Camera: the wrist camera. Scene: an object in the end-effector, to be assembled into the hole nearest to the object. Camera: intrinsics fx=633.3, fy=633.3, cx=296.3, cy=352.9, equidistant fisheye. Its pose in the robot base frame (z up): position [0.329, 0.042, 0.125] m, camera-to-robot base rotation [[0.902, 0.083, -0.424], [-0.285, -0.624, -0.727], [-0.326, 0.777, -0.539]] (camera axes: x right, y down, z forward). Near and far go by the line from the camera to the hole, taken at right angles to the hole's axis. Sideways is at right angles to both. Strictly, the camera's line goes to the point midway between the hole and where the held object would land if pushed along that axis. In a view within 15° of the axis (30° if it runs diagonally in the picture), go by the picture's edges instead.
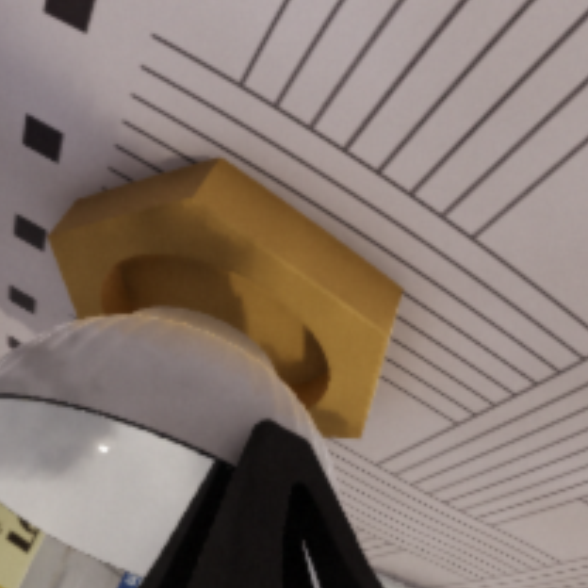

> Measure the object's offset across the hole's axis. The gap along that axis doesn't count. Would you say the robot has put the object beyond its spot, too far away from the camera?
No

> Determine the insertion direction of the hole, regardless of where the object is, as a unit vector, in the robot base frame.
[0.00, 0.00, -1.00]

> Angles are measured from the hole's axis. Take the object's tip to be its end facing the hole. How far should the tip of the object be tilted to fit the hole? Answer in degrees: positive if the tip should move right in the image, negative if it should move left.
+4.3°

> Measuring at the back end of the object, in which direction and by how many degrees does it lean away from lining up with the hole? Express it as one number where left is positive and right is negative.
-4.3°

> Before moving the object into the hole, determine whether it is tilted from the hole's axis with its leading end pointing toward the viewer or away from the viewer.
Away

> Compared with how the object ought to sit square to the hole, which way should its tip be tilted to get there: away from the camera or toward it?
Toward it

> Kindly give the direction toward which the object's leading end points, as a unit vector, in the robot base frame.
[-0.12, -0.03, -0.99]
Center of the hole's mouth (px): (209, 344)
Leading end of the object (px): (194, 365)
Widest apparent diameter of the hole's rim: 249 px
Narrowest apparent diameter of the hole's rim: 128 px
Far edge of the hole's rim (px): (185, 392)
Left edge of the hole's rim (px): (100, 287)
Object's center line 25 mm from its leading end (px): (168, 431)
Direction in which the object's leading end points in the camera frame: [0.22, -0.76, 0.60]
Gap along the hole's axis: 12 mm
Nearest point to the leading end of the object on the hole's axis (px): (194, 374)
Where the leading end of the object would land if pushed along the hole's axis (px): (210, 335)
